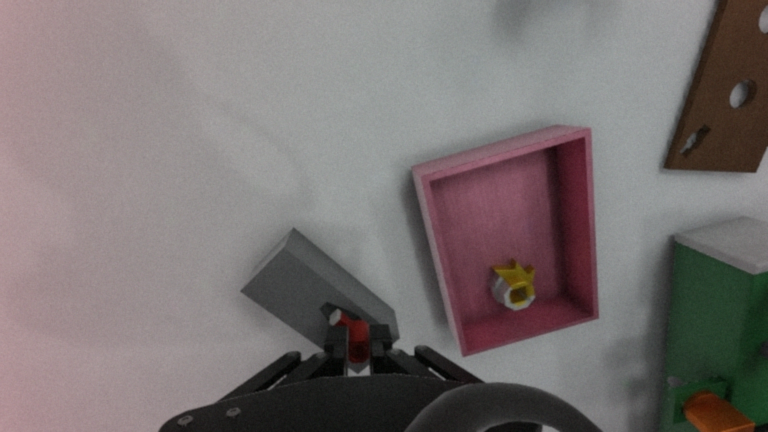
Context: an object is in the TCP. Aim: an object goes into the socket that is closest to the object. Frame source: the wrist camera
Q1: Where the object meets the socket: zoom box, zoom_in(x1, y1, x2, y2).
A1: zoom_in(290, 260, 400, 370)
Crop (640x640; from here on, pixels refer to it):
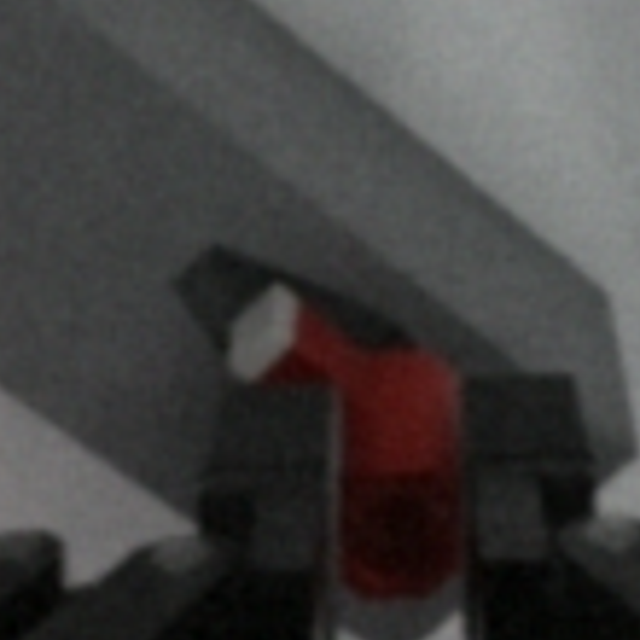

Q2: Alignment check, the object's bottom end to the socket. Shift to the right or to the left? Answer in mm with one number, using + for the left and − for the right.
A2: 4.9

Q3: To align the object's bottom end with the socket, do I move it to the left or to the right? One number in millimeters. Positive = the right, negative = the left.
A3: -4.9
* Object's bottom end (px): [353, 380]
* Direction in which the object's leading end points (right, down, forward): [-0.08, -0.29, 0.95]
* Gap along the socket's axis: 4.4 mm
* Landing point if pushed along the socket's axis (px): [354, 345]
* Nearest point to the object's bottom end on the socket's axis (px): [293, 376]
